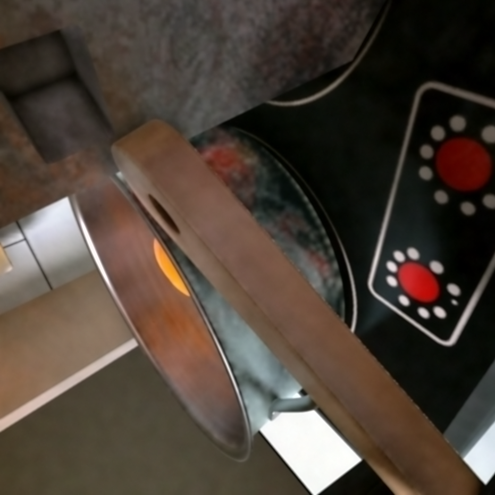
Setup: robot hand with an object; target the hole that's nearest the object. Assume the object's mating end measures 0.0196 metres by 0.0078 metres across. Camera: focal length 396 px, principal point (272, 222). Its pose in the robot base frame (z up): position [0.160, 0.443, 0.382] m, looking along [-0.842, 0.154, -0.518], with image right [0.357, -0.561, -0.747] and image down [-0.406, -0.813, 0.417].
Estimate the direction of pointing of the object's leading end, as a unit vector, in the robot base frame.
[0.00, 0.99, 0.14]
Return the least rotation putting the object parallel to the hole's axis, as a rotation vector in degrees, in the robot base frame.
[-8, 0, 0]
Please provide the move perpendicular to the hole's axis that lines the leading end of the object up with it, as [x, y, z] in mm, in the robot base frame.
[9.7, 0.0, 9.1]
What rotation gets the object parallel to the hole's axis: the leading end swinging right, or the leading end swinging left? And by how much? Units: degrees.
8 deg right
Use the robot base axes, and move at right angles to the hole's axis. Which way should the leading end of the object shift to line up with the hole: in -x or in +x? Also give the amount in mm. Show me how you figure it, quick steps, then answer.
Move right ≈ -5.6 mm, along [0.31, 0.00, -0.95]
Move away from the camera ≈ -12.1 mm, along [-0.95, 0.00, -0.31]
x: -5.6 × 0.31 + -12.1 × -0.95 = 9.8 mm
Answer: 9.8 mm +x
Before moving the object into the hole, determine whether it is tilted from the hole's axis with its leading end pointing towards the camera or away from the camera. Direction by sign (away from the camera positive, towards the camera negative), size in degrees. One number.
-3
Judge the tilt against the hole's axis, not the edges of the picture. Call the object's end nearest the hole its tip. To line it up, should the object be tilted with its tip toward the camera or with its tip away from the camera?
Tilt it 3° with its tip away from the camera.
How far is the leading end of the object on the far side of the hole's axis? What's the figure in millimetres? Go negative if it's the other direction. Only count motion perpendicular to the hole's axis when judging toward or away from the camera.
12.1
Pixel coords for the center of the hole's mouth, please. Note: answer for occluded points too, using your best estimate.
(60, 106)
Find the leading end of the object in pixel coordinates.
(131, 140)
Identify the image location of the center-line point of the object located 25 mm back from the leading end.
(235, 259)
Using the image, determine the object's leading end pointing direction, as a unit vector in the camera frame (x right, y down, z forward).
[-0.66, -0.75, 0.08]
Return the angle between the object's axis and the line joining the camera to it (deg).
65
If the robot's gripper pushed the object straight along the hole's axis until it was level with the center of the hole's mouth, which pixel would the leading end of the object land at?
(125, 131)
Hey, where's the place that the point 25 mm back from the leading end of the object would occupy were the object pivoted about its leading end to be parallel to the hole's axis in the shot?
(216, 272)
